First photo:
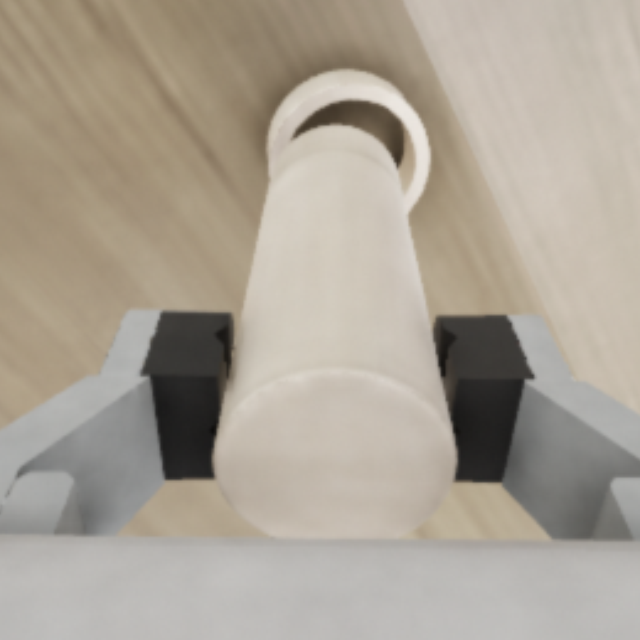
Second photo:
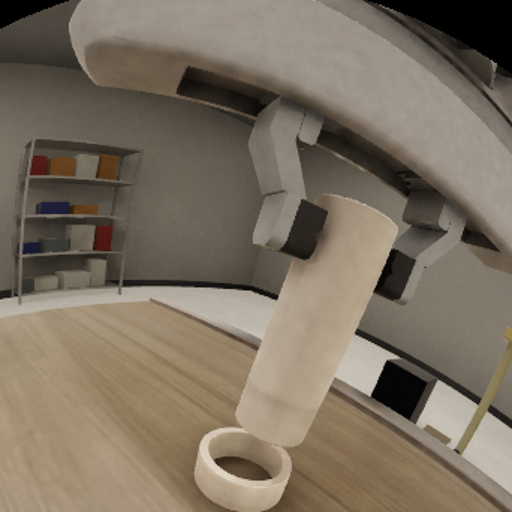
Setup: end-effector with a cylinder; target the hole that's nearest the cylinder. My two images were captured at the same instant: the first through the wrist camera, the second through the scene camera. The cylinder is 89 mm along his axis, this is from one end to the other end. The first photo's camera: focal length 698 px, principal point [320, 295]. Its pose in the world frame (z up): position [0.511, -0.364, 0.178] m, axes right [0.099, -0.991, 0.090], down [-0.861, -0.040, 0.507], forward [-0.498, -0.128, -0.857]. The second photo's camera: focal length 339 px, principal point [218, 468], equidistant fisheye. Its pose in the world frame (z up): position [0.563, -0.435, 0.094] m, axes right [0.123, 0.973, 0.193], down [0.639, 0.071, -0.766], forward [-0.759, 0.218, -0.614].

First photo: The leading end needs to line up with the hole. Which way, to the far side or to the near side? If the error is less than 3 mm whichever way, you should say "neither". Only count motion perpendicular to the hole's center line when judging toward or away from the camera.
neither
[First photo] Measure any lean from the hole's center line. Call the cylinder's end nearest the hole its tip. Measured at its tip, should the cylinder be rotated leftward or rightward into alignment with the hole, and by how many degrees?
Leftward, 6°
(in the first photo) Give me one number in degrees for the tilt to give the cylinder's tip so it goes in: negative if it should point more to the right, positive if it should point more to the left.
+6°
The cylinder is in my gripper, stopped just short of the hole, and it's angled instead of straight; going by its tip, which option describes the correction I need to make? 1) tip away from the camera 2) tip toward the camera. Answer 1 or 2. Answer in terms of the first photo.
2
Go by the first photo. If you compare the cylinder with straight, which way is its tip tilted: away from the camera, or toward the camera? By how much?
Away from the camera, 2 degrees
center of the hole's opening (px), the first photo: [350, 166]
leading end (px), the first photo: [334, 187]
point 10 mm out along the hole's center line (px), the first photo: [356, 181]
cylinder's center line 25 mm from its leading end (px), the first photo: [335, 235]
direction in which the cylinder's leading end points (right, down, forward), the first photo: [0.01, -0.51, 0.86]
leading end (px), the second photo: [269, 425]
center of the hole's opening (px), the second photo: [246, 454]
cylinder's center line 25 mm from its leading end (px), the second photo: [293, 370]
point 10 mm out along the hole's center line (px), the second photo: [252, 434]
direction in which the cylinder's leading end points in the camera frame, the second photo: [-0.29, 0.76, 0.58]
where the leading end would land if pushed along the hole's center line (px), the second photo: [259, 455]
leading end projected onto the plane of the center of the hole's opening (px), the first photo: [327, 164]
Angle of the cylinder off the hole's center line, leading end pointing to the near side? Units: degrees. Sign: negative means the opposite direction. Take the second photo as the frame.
3
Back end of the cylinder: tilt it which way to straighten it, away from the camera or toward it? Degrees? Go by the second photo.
Toward the camera, 3°
